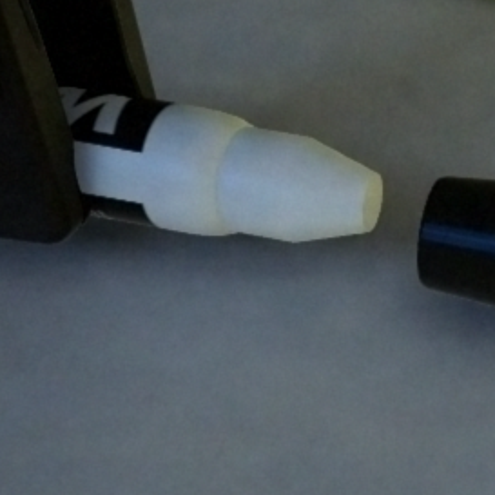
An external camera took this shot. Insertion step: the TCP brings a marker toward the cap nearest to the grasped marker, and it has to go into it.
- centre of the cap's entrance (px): [436, 232]
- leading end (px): [372, 202]
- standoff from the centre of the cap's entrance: 9.4 mm
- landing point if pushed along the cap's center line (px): [439, 214]

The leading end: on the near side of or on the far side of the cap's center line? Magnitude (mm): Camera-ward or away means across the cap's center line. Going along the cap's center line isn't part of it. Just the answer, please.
far side, 0.2 mm

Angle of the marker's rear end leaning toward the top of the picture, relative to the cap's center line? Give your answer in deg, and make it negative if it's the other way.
+1

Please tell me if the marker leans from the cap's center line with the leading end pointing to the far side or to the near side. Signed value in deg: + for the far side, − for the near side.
+1

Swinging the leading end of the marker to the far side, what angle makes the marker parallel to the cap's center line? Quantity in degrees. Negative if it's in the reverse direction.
-1
